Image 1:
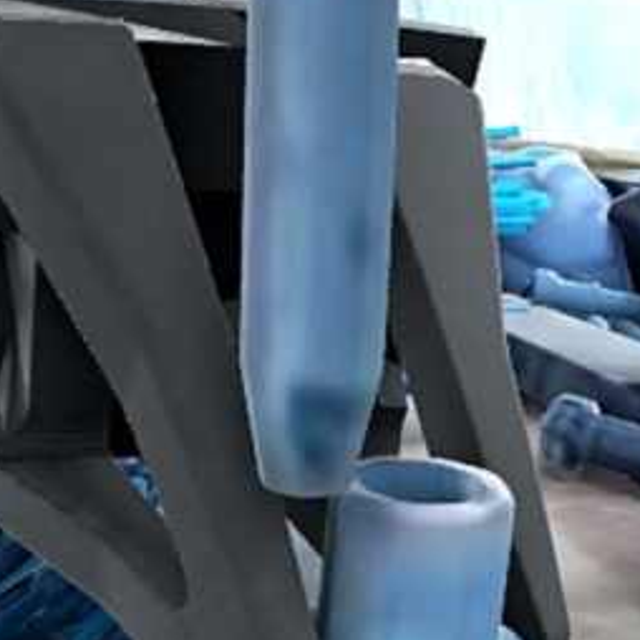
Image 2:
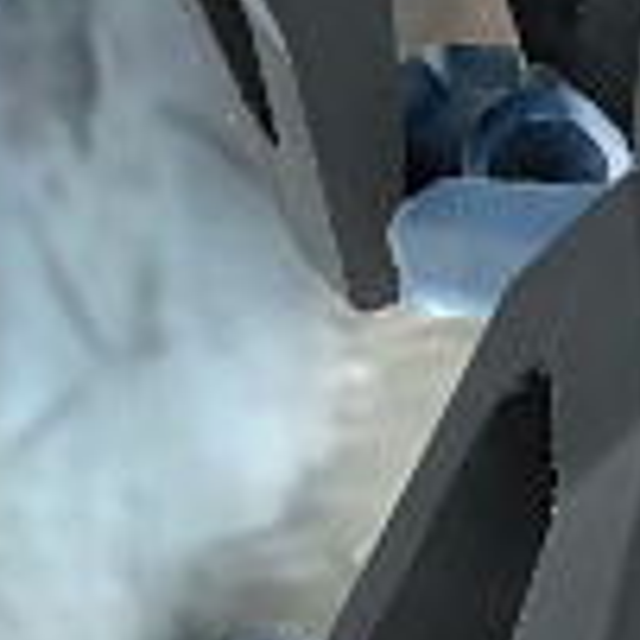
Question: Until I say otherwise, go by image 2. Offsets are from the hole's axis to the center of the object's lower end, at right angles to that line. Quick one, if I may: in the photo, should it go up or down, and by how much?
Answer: Up, 4.6 mm
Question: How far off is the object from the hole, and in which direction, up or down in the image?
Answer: 4.6 mm down
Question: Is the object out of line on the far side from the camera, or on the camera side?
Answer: On the camera side, 9.8 mm.
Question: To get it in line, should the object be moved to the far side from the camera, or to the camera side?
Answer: To the far side from the camera, 9.8 mm.
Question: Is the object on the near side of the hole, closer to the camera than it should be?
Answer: Yes
